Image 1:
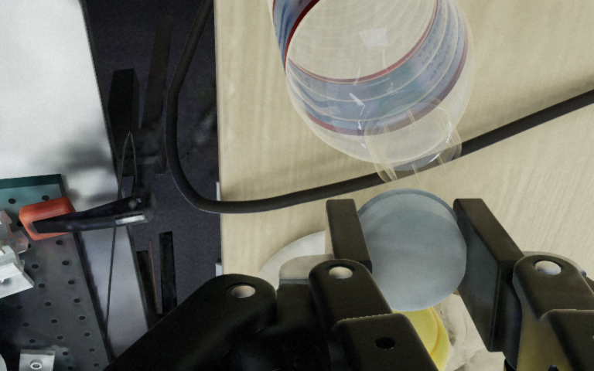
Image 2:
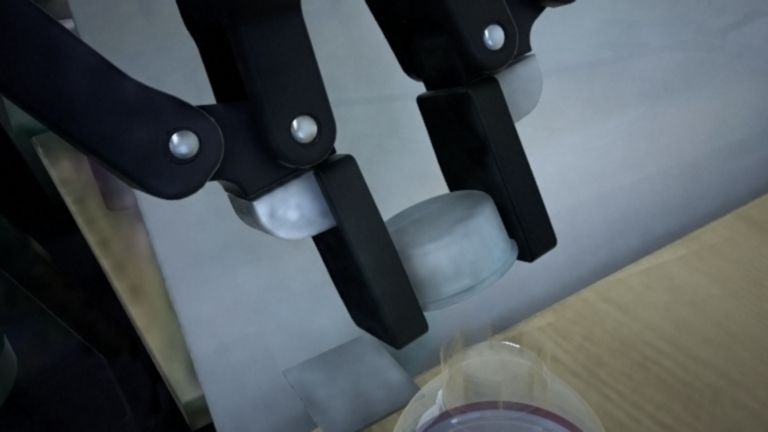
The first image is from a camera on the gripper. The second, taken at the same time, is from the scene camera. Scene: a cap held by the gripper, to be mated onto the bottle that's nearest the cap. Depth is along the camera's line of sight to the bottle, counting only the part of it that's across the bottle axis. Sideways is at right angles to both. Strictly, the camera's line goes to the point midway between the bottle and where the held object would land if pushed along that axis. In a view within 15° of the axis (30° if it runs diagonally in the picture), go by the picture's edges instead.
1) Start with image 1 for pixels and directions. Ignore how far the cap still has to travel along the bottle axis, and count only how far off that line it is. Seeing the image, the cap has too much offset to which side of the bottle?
The left

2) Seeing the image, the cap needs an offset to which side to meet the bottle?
The right

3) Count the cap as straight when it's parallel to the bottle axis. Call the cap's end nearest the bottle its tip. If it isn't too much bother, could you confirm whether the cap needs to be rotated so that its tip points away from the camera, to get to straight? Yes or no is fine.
No

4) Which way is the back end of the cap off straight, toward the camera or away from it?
Toward the camera, by 21.4°.
